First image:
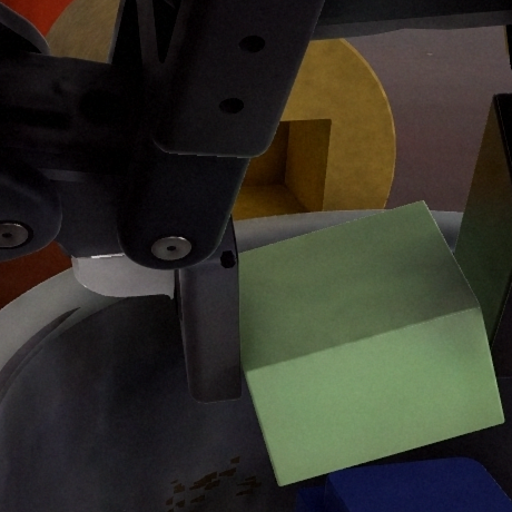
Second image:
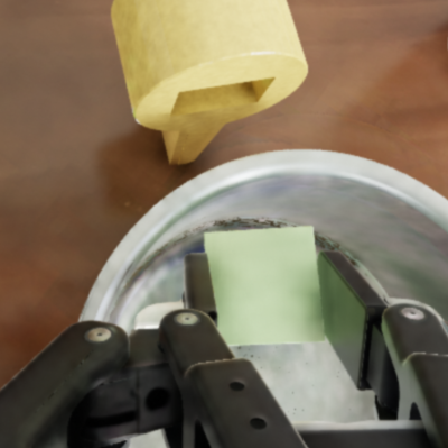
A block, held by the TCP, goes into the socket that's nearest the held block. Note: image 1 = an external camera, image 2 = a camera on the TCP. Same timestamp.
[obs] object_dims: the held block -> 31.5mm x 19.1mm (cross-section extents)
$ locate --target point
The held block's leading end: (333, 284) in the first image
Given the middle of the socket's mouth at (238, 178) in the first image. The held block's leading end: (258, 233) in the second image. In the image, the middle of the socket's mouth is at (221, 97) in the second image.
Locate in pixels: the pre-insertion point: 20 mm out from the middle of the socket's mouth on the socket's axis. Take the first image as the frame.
(277, 225)

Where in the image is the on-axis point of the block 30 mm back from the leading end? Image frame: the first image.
(374, 392)

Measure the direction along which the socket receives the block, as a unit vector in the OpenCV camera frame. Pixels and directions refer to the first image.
[-0.29, -0.44, 0.85]

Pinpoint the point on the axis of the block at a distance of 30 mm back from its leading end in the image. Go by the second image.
(266, 336)

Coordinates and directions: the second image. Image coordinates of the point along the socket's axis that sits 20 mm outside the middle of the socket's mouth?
(236, 153)

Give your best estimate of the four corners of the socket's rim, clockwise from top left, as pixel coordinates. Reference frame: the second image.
(179, 92), (276, 77), (257, 102), (169, 116)

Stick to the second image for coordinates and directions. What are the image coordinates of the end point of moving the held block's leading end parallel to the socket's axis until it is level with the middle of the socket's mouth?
(220, 94)

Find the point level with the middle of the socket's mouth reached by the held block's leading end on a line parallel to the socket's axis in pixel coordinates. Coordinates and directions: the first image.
(234, 165)

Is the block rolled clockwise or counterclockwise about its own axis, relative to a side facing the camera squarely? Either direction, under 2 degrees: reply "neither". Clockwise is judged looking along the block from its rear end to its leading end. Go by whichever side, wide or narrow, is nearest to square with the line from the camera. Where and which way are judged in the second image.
neither

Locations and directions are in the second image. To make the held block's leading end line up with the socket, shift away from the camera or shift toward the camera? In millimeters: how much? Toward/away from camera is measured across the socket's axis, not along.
away, 2.7 mm

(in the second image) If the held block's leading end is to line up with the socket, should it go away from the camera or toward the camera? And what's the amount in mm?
away, 2.7 mm

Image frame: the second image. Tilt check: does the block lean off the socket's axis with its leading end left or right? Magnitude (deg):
right, 10.8 degrees

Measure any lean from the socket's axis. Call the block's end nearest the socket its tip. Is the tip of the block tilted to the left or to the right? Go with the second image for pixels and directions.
The tip is tilted to the right.

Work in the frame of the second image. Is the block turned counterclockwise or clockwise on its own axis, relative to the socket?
counterclockwise

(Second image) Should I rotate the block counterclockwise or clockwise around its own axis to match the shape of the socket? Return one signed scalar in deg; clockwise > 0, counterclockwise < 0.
+19.1

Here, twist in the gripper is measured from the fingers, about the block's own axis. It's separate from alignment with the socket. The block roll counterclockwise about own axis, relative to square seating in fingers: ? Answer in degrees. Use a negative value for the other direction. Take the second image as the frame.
+11.7
